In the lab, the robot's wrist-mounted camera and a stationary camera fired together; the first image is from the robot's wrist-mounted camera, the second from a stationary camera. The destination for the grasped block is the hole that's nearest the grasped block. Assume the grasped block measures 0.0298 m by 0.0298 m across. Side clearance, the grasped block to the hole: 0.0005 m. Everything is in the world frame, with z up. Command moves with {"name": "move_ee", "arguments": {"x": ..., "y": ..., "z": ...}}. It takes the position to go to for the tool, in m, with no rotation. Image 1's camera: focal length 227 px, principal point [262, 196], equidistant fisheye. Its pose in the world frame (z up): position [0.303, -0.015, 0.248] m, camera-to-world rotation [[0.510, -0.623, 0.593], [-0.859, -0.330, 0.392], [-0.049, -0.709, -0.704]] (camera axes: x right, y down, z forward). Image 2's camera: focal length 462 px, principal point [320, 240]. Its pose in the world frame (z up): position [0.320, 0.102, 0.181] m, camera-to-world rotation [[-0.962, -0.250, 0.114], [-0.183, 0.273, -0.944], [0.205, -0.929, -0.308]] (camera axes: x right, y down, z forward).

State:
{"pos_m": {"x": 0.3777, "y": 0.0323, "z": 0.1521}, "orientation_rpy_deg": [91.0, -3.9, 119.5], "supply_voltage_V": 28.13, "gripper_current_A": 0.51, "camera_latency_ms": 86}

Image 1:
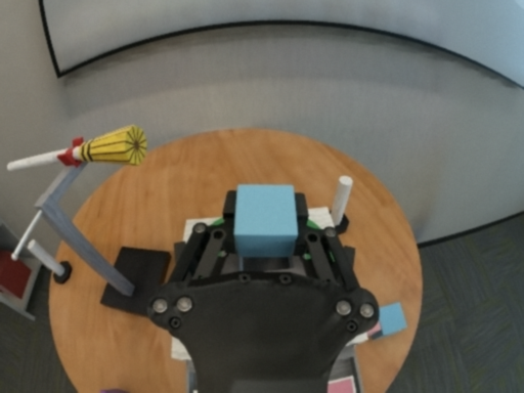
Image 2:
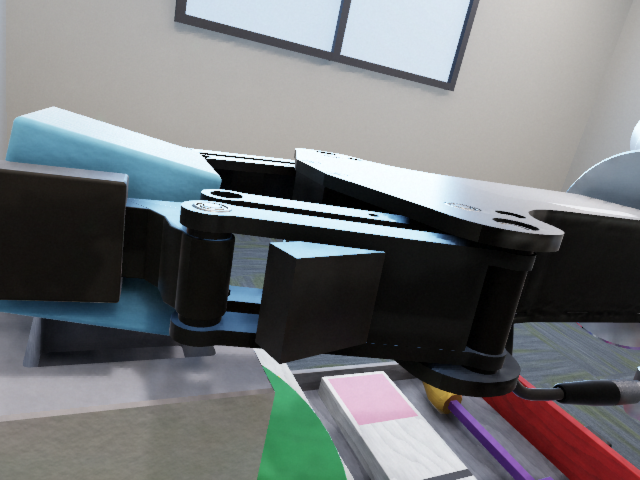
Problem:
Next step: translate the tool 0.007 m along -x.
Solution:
{"name": "move_ee", "arguments": {"x": 0.3707, "y": 0.0323, "z": 0.1521}}
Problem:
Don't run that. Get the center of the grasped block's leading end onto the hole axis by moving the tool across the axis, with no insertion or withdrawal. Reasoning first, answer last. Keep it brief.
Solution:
Now at {"x": 0.3777, "y": 0.0323, "z": 0.1521}
Move by {"x": -0.0055, "y": -0.0032, "z": 0.0000}
x: 0.3777 - 0.0055 = 0.3722
y: 0.0323 - 0.0032 = 0.0291
z: 0.1521 + 0.0000 = 0.1521
So: {"name": "move_ee", "arguments": {"x": 0.3722, "y": 0.0291, "z": 0.1521}}
